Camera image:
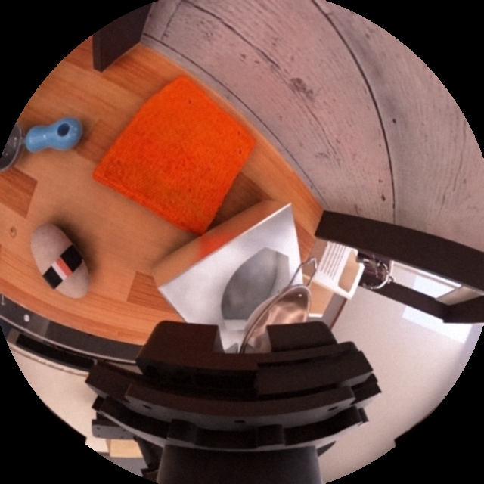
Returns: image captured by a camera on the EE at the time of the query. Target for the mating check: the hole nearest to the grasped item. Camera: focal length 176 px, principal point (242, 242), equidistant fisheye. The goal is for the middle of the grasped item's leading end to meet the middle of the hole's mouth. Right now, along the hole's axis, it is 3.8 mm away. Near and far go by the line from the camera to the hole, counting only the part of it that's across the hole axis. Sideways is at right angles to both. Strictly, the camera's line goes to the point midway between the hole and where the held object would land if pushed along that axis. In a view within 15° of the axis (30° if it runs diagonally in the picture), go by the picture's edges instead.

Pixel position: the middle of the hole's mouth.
(259, 293)
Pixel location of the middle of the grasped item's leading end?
(260, 319)
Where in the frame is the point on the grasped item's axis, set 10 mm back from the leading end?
(266, 324)
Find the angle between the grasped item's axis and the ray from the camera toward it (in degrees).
58.7 degrees
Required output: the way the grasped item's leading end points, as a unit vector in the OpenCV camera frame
[-0.63, -0.21, 0.75]
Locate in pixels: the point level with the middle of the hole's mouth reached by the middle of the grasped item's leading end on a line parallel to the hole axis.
(257, 317)
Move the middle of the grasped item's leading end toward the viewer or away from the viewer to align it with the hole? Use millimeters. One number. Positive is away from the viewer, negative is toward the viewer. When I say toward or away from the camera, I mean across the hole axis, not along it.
-23.8
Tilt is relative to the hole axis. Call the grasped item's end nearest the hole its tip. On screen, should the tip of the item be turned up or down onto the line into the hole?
up
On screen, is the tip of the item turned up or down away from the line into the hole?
down
